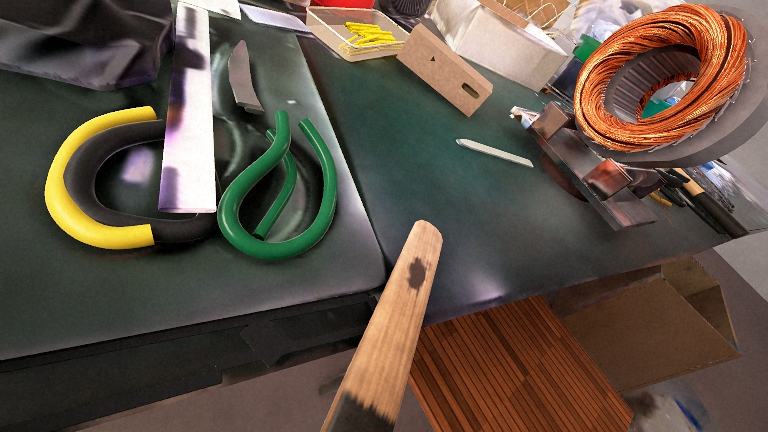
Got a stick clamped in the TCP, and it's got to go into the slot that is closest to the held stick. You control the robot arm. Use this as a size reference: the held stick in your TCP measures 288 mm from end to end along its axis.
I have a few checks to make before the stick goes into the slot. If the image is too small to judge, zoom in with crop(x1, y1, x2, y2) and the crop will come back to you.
crop(340, 30, 670, 360)
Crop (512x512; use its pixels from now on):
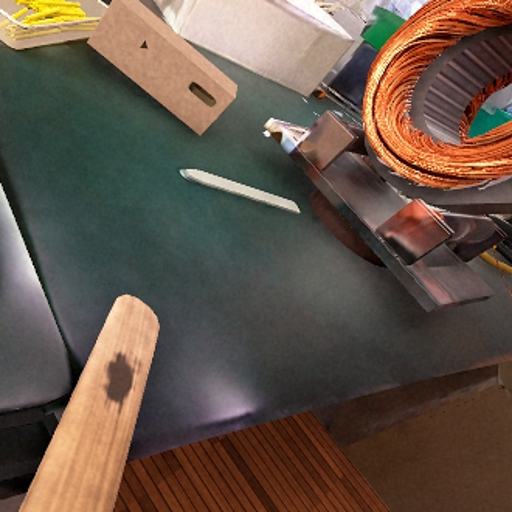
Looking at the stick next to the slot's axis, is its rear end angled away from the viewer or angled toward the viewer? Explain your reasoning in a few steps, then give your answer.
Leading end at (141, 303)
50 mm back along its center line: (106, 401)
If it were straight, that would be at (113, 397)
The difference has a component of 6.2 px away from the viewer
At about 1.73 px/mm, that's 6.2 / 1.73 = 3.6 mm
Its rear end leans asin(3.6 / 50) = 4° that way, so its leading end points toward the viewer
=> Away
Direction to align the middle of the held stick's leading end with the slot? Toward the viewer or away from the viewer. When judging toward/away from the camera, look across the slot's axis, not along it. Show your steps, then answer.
Leading end at (141, 303), slot at (202, 94)
Gap along the axis ≈ 239.0 mm
Pushed straight in, it lands at (198, 110)
Its miss has a component of 16.0 px away from the viewer
Scale that way ≈ 1.33 px/mm
Offset = 16.0 / 1.33 = 12.0 mm
=> Toward
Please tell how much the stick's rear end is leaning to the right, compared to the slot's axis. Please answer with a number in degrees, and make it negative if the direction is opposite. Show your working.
Leading end at (141, 303)
50 mm back along its center line: (106, 401)
If it were straight, that would be at (113, 397)
The difference has a component of 5.9 px to the left
At about 2.95 px/mm, that's 5.9 / 2.95 = 2.0 mm
Its rear end leans asin(2.0 / 50) = 2° that way, so its leading end points to the right
=> -2
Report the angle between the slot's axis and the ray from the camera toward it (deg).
17
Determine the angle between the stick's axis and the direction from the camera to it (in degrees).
46
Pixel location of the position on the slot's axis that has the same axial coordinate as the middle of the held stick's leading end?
(146, 281)
